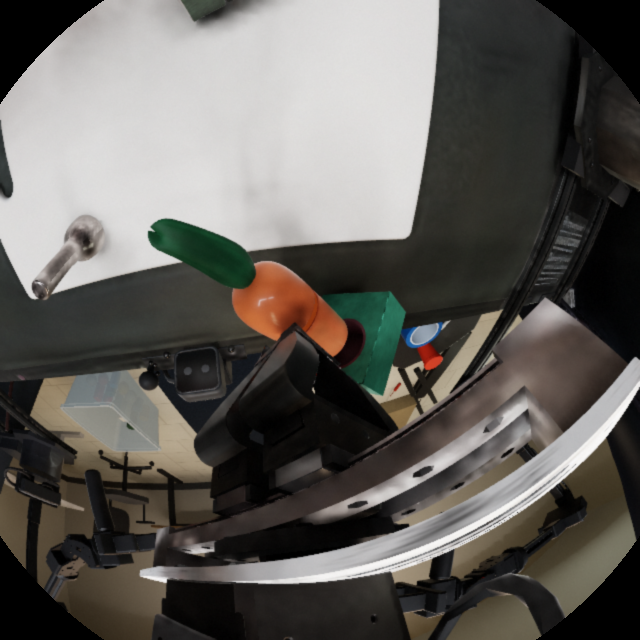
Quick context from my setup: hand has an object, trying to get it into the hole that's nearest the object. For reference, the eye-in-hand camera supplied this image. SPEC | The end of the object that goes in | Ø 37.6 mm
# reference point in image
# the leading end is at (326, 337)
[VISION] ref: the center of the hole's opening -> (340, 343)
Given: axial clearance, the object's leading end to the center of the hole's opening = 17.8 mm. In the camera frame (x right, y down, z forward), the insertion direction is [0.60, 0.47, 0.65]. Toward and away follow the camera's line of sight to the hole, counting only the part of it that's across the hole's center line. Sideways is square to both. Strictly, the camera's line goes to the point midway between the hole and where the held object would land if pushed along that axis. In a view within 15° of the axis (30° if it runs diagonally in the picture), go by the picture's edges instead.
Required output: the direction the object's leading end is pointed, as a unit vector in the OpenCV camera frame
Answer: [0.56, 0.42, 0.71]
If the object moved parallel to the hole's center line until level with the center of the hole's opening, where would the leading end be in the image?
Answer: (340, 347)
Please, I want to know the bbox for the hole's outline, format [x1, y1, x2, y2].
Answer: [320, 320, 363, 366]
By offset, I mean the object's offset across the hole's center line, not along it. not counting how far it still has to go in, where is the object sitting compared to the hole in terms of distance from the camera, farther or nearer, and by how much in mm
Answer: nearer, 2.4 mm
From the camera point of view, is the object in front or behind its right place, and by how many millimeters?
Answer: In front, 2.4 mm
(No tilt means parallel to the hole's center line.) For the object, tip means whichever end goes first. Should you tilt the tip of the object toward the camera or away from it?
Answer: toward
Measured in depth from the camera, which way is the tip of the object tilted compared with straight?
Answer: Away from the camera
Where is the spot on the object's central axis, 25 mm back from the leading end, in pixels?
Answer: (305, 322)
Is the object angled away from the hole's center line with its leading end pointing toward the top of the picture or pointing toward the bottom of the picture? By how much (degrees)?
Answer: 1° up
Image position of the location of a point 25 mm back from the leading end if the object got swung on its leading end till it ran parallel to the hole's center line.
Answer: (304, 320)
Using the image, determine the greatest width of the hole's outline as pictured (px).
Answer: 51
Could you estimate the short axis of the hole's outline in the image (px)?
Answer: 38
